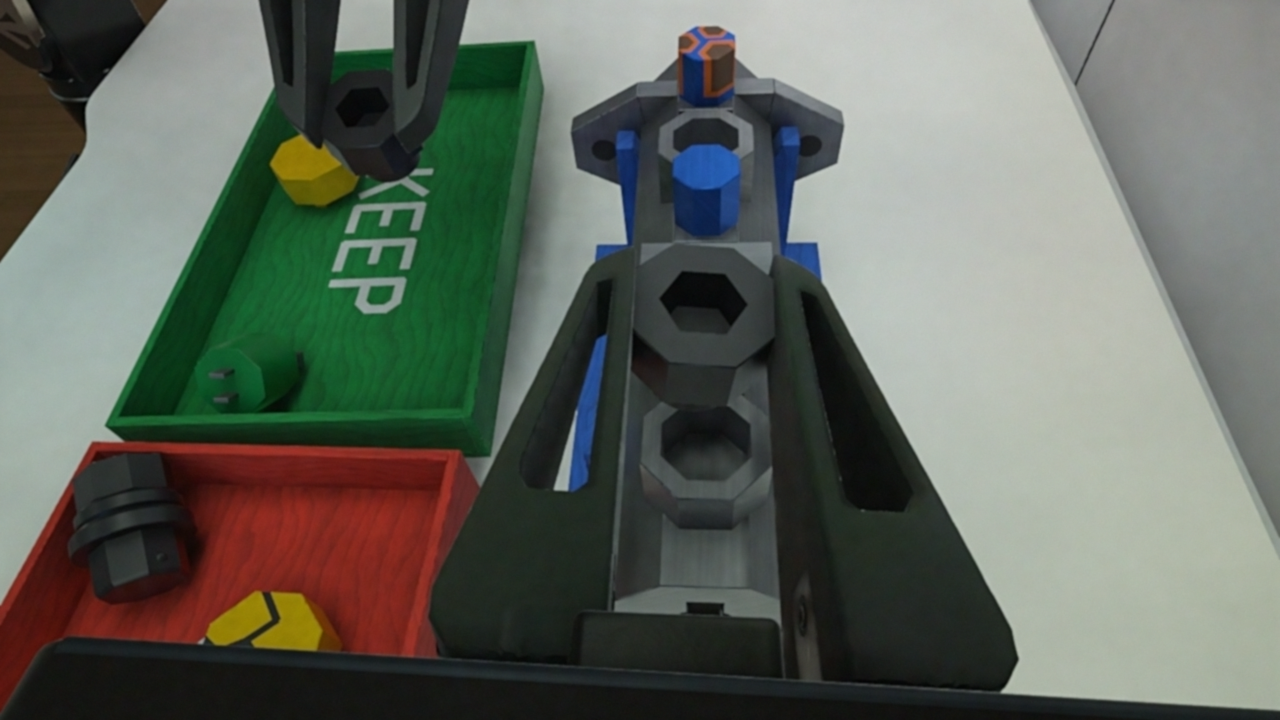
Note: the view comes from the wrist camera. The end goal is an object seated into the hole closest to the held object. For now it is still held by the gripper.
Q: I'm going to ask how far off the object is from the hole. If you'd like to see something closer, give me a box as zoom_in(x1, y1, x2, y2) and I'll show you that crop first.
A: zoom_in(510, 210, 810, 510)
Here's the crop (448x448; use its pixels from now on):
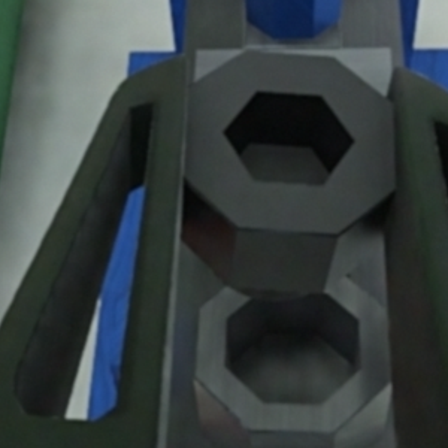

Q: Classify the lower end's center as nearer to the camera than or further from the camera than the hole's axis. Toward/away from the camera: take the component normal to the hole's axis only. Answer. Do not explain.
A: further

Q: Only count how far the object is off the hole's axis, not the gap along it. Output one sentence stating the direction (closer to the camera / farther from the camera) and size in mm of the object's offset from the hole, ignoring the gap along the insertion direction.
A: The object is 4.1 mm farther from the camera.

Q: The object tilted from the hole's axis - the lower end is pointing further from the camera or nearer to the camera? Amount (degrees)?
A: 1.1° further

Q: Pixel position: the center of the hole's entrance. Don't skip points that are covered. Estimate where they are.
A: [292, 343]

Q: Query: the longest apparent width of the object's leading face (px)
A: 136

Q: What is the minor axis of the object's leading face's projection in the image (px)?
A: 112

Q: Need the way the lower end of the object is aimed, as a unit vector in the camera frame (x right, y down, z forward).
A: [-0.04, 0.56, 0.83]

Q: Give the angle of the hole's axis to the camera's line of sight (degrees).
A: 29.5

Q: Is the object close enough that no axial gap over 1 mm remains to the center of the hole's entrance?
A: no

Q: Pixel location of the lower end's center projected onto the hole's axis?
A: [293, 271]

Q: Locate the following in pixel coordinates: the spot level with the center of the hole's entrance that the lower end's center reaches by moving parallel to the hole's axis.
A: [271, 316]

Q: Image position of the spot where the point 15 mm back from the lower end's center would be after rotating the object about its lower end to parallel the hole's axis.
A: [268, 167]
